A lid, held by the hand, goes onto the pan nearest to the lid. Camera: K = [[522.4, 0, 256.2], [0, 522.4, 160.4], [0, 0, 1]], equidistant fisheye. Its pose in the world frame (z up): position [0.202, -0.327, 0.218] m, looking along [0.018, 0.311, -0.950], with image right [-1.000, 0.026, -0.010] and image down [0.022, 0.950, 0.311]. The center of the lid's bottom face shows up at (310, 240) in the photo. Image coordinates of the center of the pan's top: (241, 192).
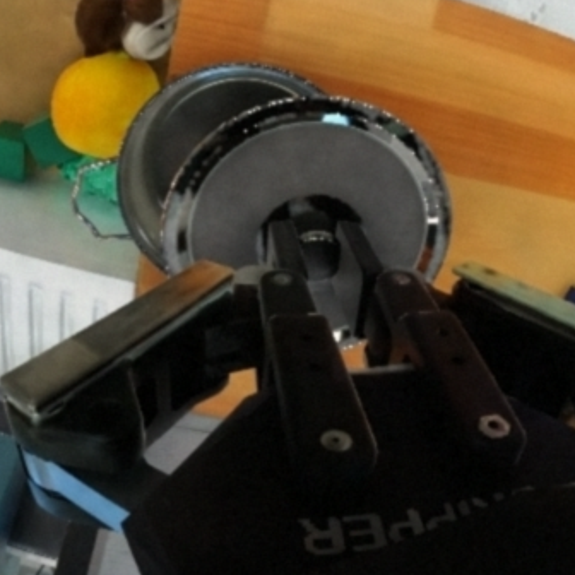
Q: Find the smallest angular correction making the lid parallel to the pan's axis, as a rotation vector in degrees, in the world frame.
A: [2, 3, 0]
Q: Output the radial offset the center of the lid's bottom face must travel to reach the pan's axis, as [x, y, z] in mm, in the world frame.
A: [24.0, -5.5, 0.0]
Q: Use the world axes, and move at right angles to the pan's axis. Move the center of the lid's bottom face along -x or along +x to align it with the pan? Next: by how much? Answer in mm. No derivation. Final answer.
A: +x, 24.0 mm
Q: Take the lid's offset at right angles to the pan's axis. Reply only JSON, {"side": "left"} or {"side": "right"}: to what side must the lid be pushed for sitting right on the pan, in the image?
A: {"side": "left"}
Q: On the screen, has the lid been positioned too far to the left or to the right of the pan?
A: It has been positioned too far to the right.
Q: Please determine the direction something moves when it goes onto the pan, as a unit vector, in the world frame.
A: [0.00, 0.00, -1.00]
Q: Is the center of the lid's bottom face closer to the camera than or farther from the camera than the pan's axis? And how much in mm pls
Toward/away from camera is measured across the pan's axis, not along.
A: Farther, 6.2 mm
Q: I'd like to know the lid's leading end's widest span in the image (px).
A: 290 px
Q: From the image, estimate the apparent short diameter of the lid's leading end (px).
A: 254 px
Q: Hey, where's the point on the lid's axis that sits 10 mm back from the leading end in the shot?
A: (314, 255)
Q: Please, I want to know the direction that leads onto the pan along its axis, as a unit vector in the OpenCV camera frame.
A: [0.01, -0.31, 0.95]
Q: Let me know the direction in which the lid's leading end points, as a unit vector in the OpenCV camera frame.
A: [-0.05, -0.34, 0.94]
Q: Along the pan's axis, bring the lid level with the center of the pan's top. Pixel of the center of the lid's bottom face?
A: (303, 204)
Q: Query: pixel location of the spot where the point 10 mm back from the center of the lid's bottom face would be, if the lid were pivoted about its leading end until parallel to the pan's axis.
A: (313, 254)
